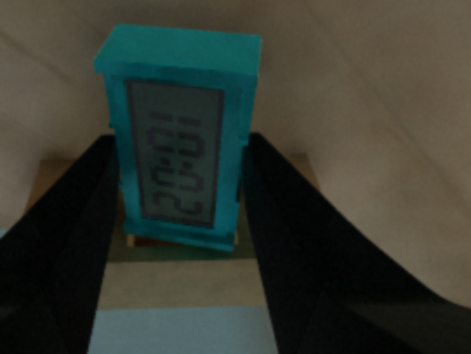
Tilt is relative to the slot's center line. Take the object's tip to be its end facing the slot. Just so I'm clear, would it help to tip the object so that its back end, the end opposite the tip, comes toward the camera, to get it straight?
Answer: No

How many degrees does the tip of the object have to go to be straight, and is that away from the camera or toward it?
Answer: 2°, toward the camera

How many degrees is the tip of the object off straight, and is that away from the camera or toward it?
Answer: 2°, away from the camera

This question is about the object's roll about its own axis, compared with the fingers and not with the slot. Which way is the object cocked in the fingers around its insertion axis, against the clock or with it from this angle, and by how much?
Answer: With the clock, 11°

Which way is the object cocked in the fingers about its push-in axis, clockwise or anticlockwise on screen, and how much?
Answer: clockwise, 11°

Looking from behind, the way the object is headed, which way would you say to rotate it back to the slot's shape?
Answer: Counterclockwise.

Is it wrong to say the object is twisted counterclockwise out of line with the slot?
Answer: Yes

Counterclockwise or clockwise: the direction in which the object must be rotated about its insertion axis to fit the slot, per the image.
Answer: counterclockwise
